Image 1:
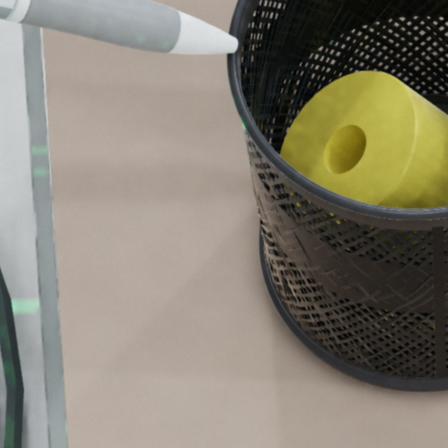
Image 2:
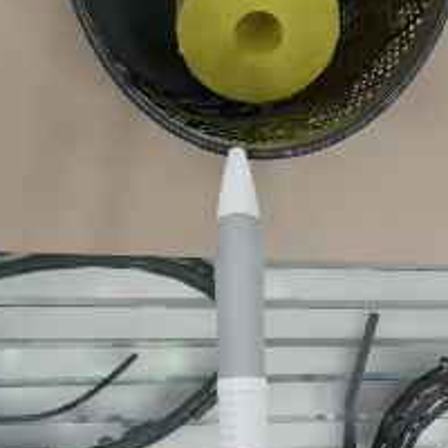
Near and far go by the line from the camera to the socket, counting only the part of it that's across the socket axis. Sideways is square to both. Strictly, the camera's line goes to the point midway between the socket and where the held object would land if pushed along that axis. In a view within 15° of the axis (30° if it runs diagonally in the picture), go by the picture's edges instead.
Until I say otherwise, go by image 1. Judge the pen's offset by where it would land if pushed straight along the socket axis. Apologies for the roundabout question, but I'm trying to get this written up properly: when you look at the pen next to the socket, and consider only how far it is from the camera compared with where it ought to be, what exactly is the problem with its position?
It's too far from the camera
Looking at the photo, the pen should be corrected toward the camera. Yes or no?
Yes
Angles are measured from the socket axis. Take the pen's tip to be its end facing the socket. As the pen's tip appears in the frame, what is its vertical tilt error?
Tip tilted up
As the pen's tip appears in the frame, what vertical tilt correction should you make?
Tip tilted down
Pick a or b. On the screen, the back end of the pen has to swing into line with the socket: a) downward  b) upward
b
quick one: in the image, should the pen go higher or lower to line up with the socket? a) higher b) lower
b
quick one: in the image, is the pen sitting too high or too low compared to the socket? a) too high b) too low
a
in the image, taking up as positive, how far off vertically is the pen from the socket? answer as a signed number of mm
+5.4 mm
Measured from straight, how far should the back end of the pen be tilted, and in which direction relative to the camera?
13°, toward the camera
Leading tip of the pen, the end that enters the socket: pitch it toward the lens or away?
Away
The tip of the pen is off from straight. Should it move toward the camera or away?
away
